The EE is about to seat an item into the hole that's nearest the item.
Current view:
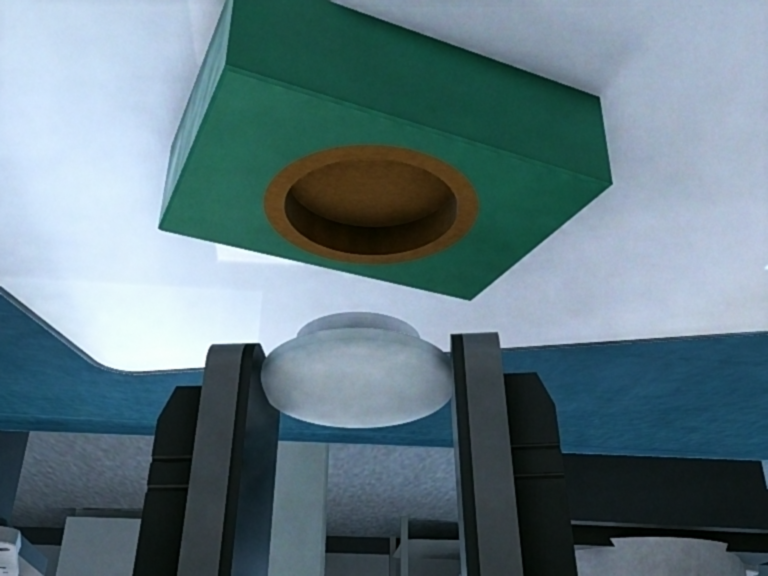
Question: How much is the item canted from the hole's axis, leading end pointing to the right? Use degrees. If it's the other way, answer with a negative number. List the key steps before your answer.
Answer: Leading end at (358,342)
10 mm back along its center line: (357,402)
If it were straight, that would be at (356,403)
The difference has a component of 0.9 px to the right
At about 6.77 px/mm, that's 0.9 / 6.77 = 0.1 mm
Its tail end leans asin(0.1 / 10) = 1° that way, so its leading end points to the left
So: -1
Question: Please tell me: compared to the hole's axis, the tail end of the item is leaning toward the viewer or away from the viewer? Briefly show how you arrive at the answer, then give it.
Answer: Leading end at (358,342)
10 mm back along its center line: (357,402)
If it were straight, that would be at (356,403)
The difference has a component of 1.2 px toward the viewer
At about 2.35 px/mm, that's 1.2 / 2.35 = 0.5 mm
Its tail end leans asin(0.5 / 10) = 3° that way, so its leading end points away from the viewer
So: toward
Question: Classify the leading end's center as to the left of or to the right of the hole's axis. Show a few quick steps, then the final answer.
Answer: Leading end at (358,342), hole at (371,211)
Gap along the axis ≈ 33.4 mm
Pushed straight in, it lands at (362,165)
Its miss has a component of 9.4 px to the left
Scale that way ≈ 5.54 px/mm
Offset = 9.4 / 5.54 = 1.7 mm
So: left
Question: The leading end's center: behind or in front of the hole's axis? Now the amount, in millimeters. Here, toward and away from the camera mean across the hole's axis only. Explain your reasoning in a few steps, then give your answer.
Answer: Leading end at (358,342), hole at (371,211)
Gap along the axis ≈ 33.4 mm
Pushed straight in, it lands at (362,165)
Its miss has a component of 45.2 px toward the viewer
Scale that way ≈ 3.19 px/mm
Offset = 45.2 / 3.19 = 14.2 mm
So: in front, 14.2 mm
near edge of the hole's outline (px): (372,158)
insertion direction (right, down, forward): [0.01, -0.88, 0.47]
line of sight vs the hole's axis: 57°
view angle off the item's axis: 63°
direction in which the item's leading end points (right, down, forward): [-0.01, -0.86, 0.52]
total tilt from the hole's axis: 3°
